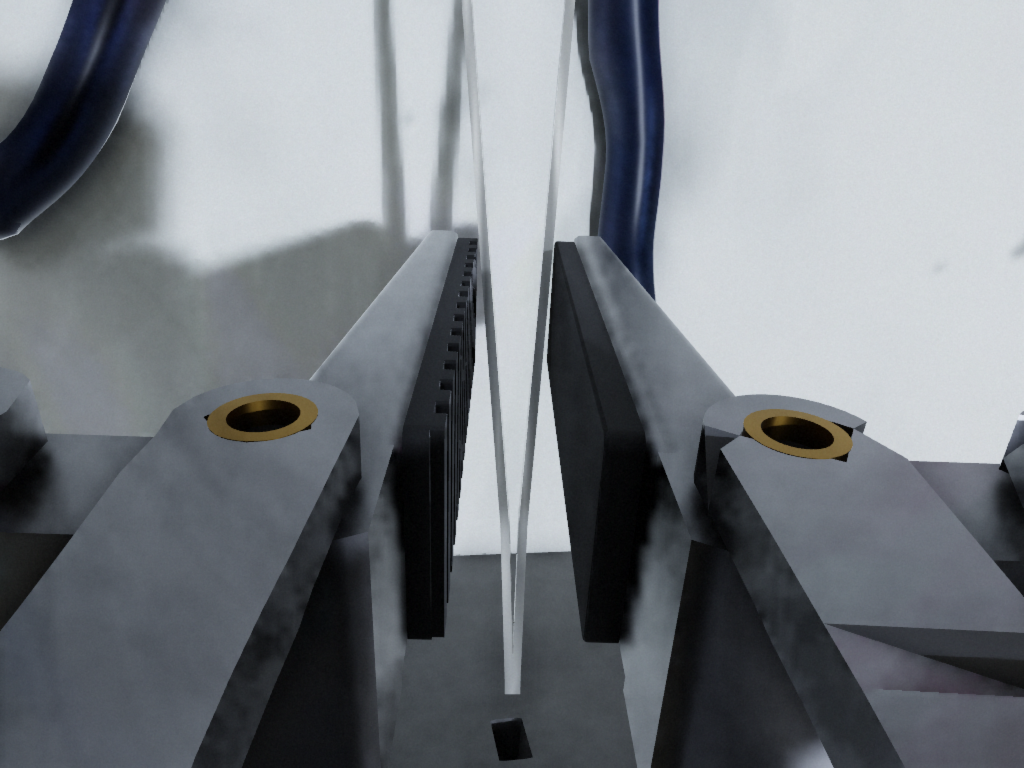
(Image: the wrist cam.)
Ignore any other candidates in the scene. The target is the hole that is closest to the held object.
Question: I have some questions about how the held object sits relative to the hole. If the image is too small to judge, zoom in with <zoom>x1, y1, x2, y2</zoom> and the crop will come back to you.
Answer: <zoom>340, 448, 660, 768</zoom>
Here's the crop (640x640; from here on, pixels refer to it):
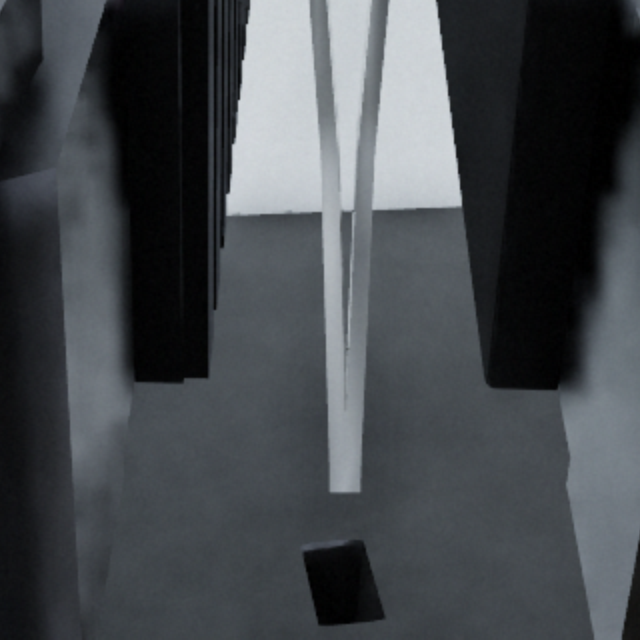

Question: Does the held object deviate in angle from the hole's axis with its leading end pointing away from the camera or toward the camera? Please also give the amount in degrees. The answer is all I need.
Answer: 5° toward

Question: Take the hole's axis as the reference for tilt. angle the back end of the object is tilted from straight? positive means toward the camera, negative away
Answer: -5°

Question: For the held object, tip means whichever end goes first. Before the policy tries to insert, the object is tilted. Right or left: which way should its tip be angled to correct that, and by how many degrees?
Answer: Left, 4 degrees

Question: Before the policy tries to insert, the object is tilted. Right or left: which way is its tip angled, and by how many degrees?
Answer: Right, 4 degrees

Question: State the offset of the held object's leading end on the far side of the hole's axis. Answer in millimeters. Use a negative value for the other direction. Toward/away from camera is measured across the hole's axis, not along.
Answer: +9.0

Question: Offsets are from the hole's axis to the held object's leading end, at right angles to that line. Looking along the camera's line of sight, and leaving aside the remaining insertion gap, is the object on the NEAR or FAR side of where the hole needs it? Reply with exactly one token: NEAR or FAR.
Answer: FAR

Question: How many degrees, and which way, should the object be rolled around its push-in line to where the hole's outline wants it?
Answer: 12° counterclockwise.

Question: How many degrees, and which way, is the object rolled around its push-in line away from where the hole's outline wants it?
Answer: 12° clockwise.

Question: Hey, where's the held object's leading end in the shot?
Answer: (345, 471)

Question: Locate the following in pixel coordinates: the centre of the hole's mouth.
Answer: (341, 580)

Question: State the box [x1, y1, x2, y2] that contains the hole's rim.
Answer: [300, 538, 386, 626]

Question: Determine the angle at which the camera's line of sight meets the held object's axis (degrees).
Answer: 57

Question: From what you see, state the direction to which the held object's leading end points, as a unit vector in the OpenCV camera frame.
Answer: [-0.01, 0.99, 0.17]

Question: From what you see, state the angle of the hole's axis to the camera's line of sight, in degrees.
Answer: 48

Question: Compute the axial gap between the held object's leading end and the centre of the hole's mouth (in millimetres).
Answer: 3.2

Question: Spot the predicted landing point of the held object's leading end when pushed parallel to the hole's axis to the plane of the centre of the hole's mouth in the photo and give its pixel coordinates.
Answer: (342, 502)

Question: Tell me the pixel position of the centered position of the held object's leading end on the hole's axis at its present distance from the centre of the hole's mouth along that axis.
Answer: (344, 547)
